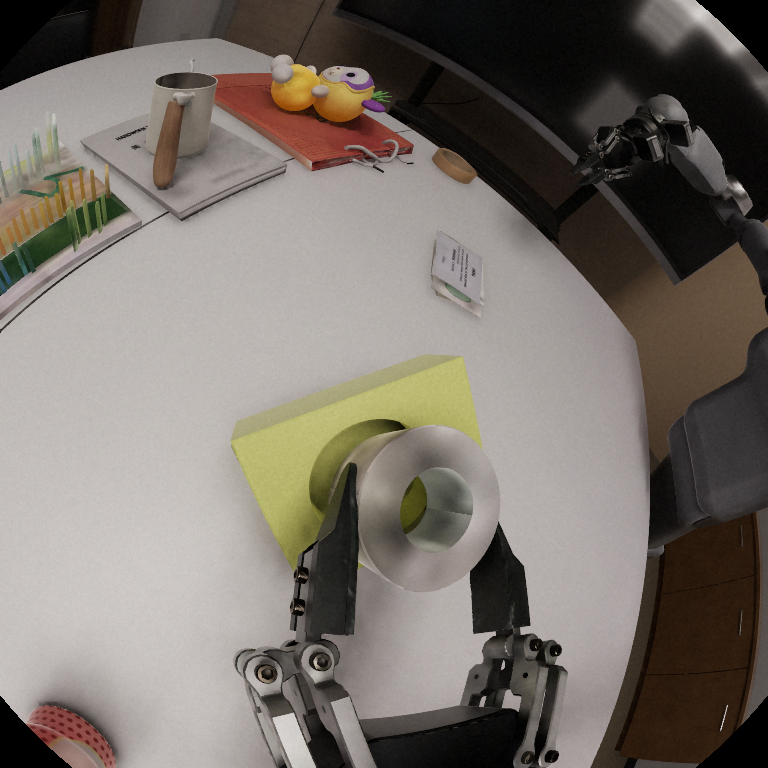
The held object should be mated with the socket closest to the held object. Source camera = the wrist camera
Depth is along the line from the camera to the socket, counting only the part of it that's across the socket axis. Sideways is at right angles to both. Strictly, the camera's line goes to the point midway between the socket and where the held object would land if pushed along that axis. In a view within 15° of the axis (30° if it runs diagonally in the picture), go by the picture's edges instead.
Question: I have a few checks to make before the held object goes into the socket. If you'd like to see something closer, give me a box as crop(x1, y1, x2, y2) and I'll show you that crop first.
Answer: crop(200, 290, 490, 580)
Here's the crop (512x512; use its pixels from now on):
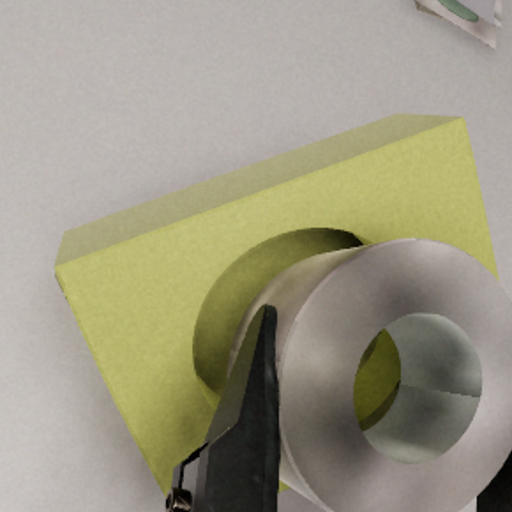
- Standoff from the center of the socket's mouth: 15 mm
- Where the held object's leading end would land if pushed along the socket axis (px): (325, 351)
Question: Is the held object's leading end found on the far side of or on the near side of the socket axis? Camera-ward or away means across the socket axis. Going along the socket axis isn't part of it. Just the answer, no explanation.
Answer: Far side
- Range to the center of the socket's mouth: 16.4 cm
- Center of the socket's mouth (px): (310, 343)
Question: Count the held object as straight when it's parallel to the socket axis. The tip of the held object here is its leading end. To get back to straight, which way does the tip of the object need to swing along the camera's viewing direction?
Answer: Toward the camera
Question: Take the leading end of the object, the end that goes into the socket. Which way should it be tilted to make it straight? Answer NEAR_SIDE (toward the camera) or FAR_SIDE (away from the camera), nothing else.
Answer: NEAR_SIDE
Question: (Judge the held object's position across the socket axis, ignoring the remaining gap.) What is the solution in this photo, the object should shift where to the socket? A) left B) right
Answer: A
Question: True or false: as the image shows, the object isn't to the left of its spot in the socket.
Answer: True
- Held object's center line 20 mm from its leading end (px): (389, 382)
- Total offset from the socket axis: 5 mm
